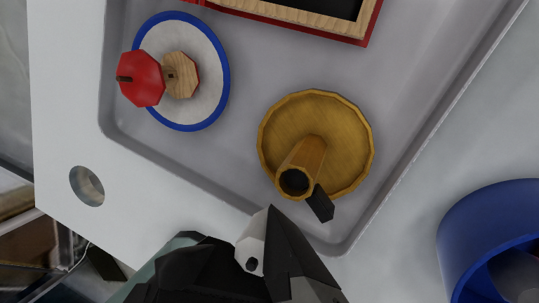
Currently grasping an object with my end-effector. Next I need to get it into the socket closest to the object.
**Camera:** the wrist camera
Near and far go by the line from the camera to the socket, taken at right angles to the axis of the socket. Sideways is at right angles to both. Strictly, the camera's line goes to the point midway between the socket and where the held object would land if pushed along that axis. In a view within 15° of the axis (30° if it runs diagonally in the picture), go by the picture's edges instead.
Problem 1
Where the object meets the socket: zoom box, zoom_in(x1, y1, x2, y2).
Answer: zoom_in(210, 110, 400, 300)
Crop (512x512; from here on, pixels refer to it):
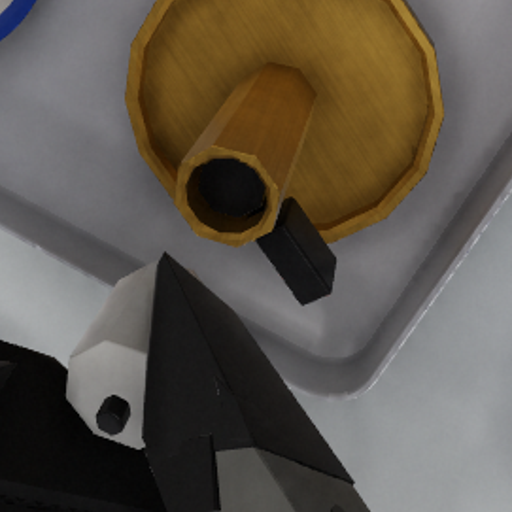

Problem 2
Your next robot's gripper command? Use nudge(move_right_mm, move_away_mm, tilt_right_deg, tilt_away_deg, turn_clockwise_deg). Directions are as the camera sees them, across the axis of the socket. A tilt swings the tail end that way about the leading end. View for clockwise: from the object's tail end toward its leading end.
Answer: nudge(0.1, 4.0, -1, 1, 0)
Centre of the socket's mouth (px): (225, 198)
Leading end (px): (170, 301)
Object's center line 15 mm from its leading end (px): (139, 362)
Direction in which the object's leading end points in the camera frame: [0.29, -0.32, 0.90]
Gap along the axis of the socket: 45.0 mm
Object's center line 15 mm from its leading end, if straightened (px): (137, 361)
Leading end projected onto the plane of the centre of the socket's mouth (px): (232, 183)
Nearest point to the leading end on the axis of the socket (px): (161, 319)
